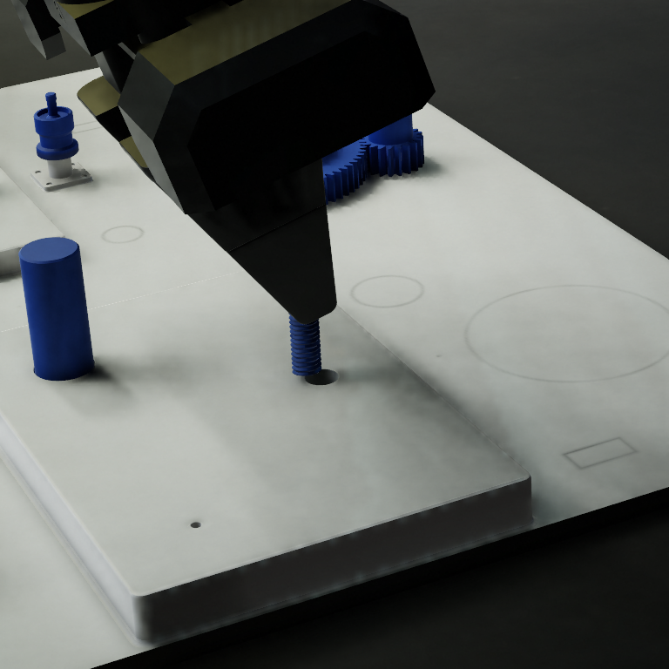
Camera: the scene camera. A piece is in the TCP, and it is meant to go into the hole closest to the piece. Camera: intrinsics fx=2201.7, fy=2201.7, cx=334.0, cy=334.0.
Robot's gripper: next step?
Swing the piece's upper end 6° toward the camera, pivoting on its bottom. Move the piece 3.9 mm right. Then slide it straight in.
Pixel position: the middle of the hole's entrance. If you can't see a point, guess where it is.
(321, 376)
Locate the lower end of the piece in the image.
(306, 370)
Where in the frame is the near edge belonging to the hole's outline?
(322, 384)
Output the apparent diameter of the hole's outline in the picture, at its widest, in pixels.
33
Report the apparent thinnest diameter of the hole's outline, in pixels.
15
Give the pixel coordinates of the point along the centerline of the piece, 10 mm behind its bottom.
(305, 336)
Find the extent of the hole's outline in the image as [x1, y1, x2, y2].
[305, 369, 338, 384]
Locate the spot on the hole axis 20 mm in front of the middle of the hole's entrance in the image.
(317, 310)
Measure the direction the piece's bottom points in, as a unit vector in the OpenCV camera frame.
[0.05, 0.93, 0.35]
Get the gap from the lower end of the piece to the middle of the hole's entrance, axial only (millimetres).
2.1
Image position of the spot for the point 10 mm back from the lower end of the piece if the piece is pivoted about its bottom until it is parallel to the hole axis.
(304, 337)
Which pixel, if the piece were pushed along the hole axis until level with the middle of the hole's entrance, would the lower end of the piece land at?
(307, 377)
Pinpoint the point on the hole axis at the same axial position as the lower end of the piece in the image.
(321, 370)
